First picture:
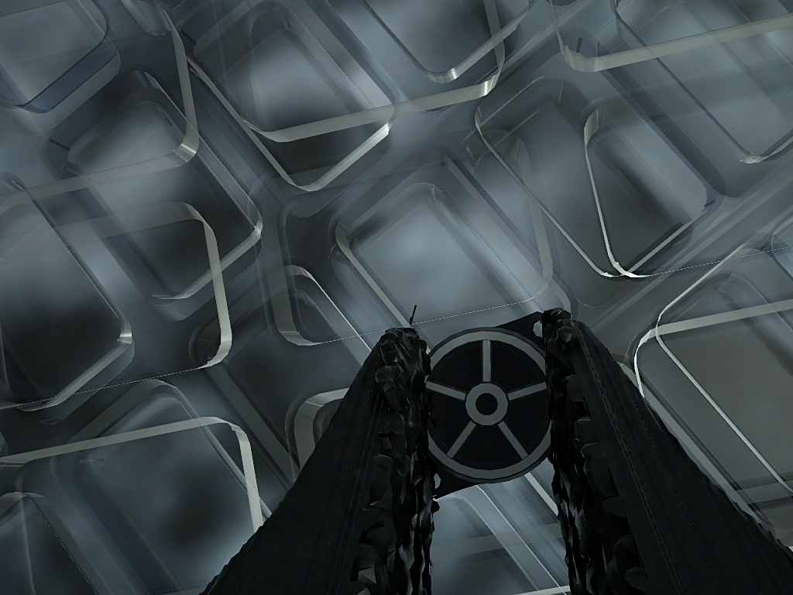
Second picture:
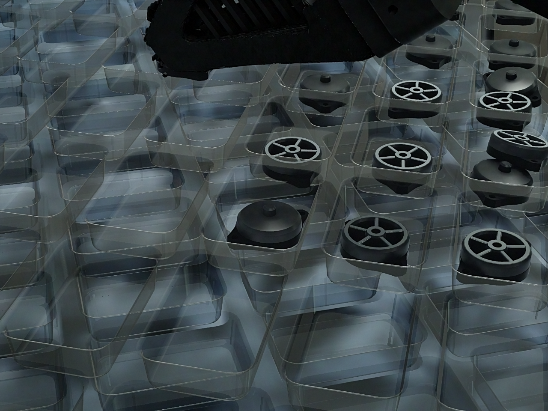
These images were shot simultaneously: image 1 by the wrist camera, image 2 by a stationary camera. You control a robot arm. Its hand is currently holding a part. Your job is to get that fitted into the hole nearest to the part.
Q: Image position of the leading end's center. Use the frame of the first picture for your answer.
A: [487, 404]

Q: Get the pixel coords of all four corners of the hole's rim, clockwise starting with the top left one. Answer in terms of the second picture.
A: [179, 84], [253, 92], [222, 148], [139, 138]

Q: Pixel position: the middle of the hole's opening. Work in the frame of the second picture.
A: [199, 114]

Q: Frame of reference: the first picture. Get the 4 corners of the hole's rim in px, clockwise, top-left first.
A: [284, 398], [572, 340], [615, 530], [316, 585]

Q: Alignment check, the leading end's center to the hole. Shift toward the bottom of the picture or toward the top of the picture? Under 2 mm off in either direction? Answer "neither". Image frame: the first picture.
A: down

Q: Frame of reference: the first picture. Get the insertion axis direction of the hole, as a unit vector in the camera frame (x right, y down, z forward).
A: [0.12, 0.12, 0.99]

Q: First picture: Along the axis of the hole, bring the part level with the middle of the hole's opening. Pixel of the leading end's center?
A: [488, 405]

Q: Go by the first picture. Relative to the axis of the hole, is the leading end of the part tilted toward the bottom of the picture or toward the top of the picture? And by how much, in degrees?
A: 0°

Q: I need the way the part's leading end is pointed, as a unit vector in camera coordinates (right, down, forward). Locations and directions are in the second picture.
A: [-0.01, 0.86, 0.51]

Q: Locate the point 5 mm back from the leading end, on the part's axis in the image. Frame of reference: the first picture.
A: [486, 404]

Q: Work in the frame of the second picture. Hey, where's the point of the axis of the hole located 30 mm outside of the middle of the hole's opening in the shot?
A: [197, 28]

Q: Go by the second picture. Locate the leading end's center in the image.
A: [185, 66]

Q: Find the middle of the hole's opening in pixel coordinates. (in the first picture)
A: [444, 462]

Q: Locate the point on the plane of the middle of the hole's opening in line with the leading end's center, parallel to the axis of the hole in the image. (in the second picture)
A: [186, 102]

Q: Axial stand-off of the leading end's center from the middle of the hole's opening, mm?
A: 13.3 mm

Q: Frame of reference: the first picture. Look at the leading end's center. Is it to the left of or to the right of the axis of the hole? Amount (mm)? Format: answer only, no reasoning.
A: right, 6.3 mm

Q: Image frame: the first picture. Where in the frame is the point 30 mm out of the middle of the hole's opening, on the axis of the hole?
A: [427, 479]
